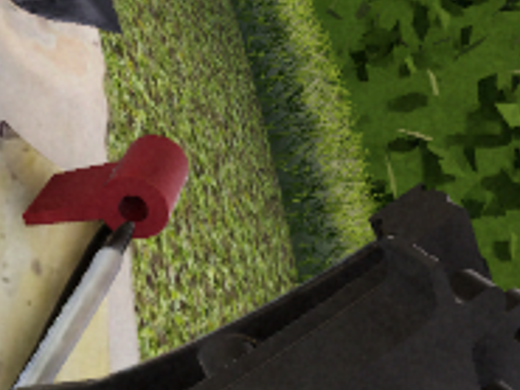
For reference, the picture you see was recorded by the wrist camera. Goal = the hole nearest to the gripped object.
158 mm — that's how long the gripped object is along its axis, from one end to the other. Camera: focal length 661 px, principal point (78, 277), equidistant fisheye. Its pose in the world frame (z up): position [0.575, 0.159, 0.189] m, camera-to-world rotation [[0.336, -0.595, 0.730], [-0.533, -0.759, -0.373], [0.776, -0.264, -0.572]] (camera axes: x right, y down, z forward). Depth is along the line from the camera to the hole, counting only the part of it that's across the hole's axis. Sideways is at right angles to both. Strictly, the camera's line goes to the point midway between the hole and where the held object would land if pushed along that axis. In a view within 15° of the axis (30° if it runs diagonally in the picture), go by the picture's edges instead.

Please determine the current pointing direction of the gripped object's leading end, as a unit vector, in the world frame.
[1.00, -0.01, 0.05]
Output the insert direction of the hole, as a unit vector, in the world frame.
[1.00, 0.00, 0.00]
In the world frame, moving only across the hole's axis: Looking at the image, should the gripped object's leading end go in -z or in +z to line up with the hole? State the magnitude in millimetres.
-z, 0.8 mm
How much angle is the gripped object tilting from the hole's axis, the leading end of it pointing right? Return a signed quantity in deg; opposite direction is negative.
+2.5
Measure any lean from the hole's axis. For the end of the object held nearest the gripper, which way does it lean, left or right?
left
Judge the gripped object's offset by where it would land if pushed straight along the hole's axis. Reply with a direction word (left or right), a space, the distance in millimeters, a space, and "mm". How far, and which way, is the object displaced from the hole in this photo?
right 1.8 mm
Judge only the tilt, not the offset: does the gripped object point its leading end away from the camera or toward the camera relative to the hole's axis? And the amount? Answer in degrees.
Toward, 2.1°
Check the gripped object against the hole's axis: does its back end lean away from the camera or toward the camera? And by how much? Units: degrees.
Away, 2.1°
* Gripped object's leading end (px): (130, 223)
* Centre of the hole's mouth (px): (133, 209)
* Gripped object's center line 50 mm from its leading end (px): (79, 308)
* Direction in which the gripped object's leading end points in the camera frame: [0.39, -0.60, 0.70]
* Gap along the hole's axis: 8.9 mm
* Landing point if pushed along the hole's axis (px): (136, 211)
